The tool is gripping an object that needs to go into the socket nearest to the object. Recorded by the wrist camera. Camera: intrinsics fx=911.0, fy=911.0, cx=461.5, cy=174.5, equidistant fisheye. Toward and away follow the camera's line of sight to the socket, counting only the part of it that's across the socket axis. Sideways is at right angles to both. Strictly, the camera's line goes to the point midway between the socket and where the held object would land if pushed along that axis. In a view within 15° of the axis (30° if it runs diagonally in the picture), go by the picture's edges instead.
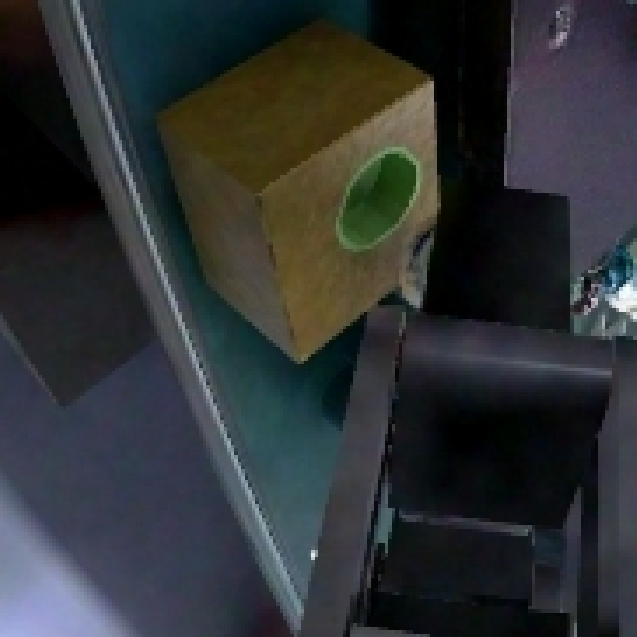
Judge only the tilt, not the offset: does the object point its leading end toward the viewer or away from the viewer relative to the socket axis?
toward
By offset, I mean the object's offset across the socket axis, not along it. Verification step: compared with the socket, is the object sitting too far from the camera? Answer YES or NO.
YES
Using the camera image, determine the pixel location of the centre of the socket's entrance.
[380, 199]
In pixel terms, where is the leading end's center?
[415, 245]
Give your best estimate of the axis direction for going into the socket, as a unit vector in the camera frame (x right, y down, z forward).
[-0.74, -0.45, 0.50]
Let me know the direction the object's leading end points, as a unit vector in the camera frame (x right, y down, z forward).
[-0.78, -0.45, 0.44]
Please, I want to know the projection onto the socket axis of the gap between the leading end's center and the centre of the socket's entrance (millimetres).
10
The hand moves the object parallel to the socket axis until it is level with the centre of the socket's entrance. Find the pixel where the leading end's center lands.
[378, 220]
